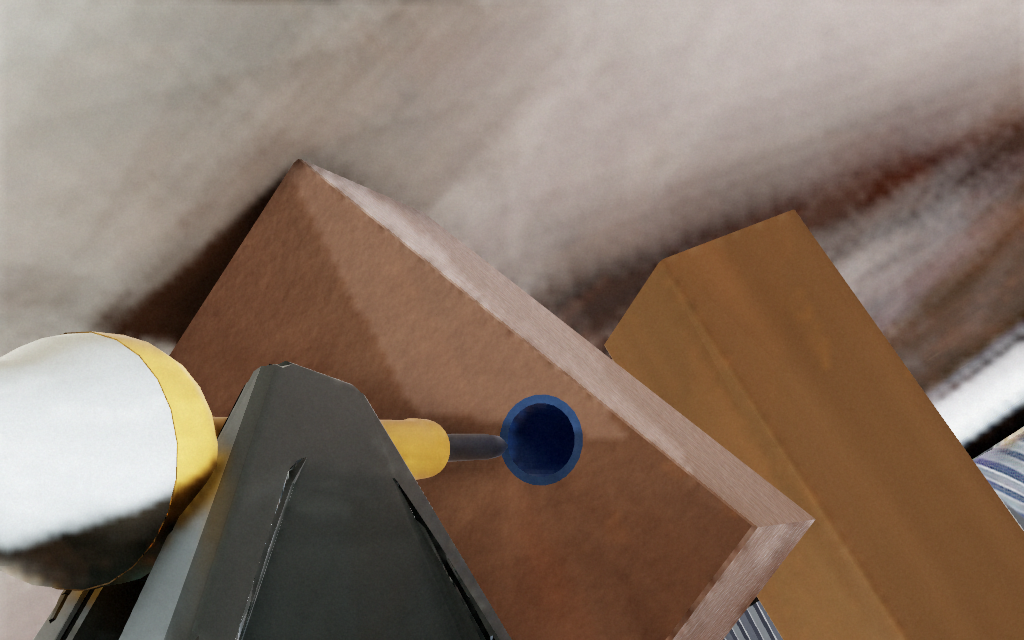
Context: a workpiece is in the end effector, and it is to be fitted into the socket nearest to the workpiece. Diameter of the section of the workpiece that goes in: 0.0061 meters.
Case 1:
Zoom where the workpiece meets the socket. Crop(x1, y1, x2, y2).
crop(360, 300, 660, 600)
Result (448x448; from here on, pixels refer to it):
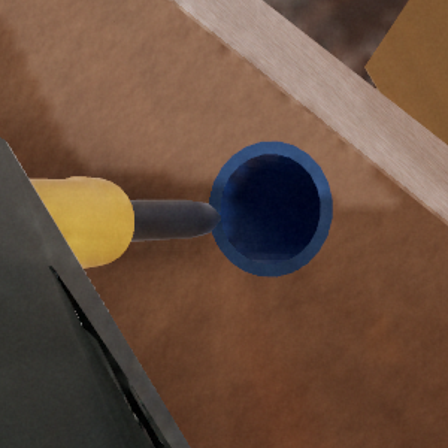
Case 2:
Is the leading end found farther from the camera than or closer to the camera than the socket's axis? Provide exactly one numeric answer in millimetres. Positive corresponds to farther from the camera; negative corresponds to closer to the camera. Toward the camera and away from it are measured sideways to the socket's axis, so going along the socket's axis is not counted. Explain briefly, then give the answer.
Leading end at (217,218), socket at (269,208)
Gap along the axis ≈ 4.7 mm
Pushed straight in, it lands at (241,219)
Its miss has a component of 27.3 px farther from the camera
Scale that way ≈ 11.11 px/mm
Offset = 27.3 / 11.11 = 2.5 mm
Answer: 2.5
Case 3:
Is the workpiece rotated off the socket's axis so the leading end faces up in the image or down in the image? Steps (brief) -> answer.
Leading end at (217,218)
20 mm back along its center line: (102,221)
If it were straight, that would be at (94,208)
The difference has a component of 12.1 px down in the image
At about 14.51 px/mm, that's 12.1 / 14.51 = 0.8 mm
Its tail end leans asin(0.8 / 20) = 2° that way, so its leading end points up in the image
Answer: up
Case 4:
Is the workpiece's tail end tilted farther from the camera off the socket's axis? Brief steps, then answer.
Leading end at (217,218)
20 mm back along its center line: (102,221)
If it were straight, that would be at (94,208)
The difference has a component of 8.5 px closer to the camera
At about 12.6 px/mm, that's 8.5 / 12.6 = 0.7 mm
Its tail end leans asin(0.7 / 20) = 2° that way, so its leading end points farther from the camera
Answer: no
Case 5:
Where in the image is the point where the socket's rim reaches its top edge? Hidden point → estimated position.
(274,153)
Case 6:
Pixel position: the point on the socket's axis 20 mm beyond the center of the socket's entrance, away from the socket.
(158,198)
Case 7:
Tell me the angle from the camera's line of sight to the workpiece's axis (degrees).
23
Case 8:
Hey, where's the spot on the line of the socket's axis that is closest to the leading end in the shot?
(246,206)
